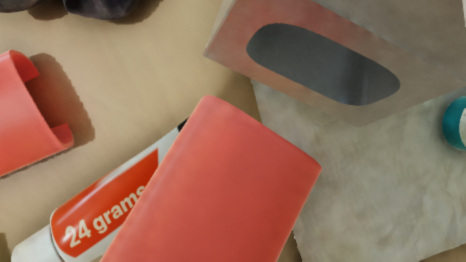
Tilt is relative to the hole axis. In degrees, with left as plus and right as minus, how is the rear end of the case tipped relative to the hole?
+14°
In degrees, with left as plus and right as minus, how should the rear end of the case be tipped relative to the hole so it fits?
-14°
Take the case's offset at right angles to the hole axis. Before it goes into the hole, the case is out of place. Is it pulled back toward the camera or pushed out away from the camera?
Pushed out
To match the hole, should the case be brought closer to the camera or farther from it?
Closer
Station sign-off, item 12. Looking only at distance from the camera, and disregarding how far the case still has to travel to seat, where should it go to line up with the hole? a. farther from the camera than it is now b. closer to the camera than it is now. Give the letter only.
b
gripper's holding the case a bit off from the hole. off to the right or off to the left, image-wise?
to the left
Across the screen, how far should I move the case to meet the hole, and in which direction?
14 mm to the right
